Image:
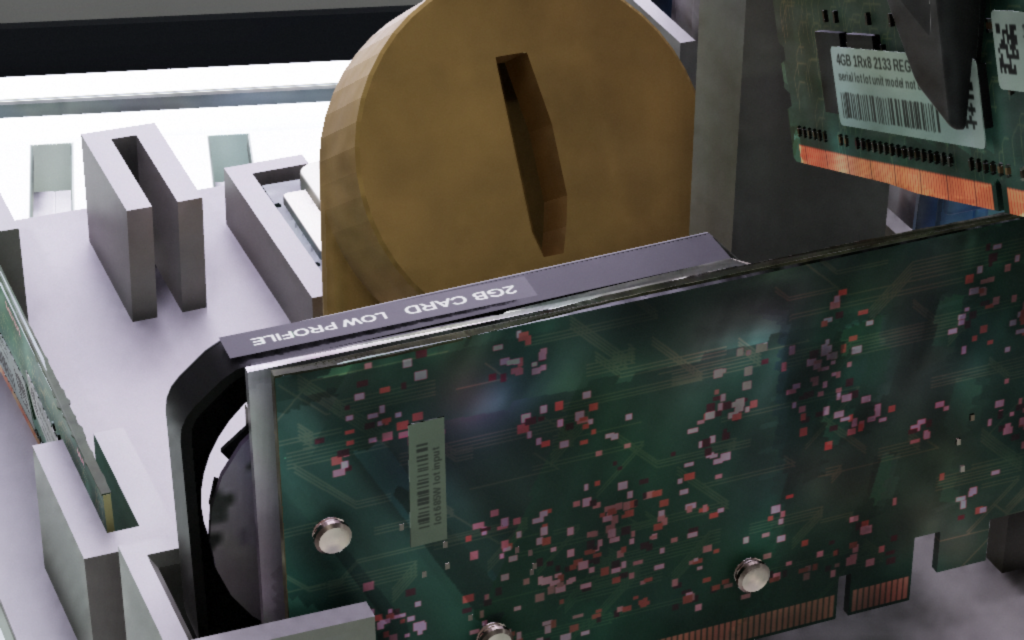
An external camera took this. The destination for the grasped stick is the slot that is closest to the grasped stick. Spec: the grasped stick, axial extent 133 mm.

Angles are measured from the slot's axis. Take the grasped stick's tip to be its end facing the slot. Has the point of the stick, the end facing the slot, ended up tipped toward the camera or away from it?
Away from it
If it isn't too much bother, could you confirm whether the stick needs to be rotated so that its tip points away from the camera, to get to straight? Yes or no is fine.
No
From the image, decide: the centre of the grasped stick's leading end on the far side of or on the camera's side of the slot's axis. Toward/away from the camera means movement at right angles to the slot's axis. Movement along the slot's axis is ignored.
Far side
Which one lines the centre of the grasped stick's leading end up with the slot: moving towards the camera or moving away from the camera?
Towards
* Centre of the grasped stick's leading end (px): (783, 53)
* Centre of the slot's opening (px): (537, 154)
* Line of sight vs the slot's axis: 21°
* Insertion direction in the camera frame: [-0.33, 0.06, 0.94]
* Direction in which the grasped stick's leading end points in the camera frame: [-0.23, -0.13, 0.96]
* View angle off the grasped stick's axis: 19°
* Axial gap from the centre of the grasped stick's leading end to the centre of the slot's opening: 0.0964 m
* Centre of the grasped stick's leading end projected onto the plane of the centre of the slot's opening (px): (548, 140)
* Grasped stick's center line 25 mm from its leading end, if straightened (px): (864, 23)
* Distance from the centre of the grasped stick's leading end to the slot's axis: 0.0032 m
